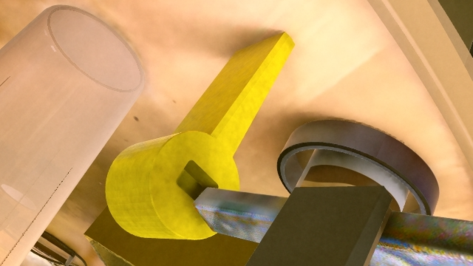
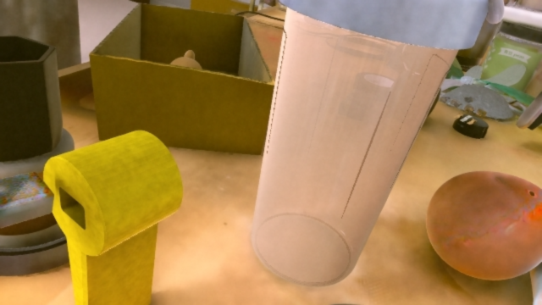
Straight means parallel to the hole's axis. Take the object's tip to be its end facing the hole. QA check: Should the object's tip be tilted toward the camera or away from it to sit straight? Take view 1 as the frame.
The tip should be tilted 2° toward the camera.
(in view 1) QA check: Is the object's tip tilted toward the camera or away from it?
The tip is tilted 2° away from the camera.
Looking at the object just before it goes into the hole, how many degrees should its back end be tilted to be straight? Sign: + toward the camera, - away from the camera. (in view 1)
-2°
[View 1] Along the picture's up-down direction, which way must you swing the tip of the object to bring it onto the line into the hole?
Downward
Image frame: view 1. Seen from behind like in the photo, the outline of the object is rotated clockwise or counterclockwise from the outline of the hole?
clockwise
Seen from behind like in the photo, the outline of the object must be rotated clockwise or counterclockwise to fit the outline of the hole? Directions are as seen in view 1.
counterclockwise
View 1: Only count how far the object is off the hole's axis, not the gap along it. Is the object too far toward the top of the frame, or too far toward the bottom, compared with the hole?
Too far toward the bottom
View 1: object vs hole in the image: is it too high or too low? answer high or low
low
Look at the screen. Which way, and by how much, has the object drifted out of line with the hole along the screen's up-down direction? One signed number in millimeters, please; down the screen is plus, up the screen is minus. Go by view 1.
+8.6 mm
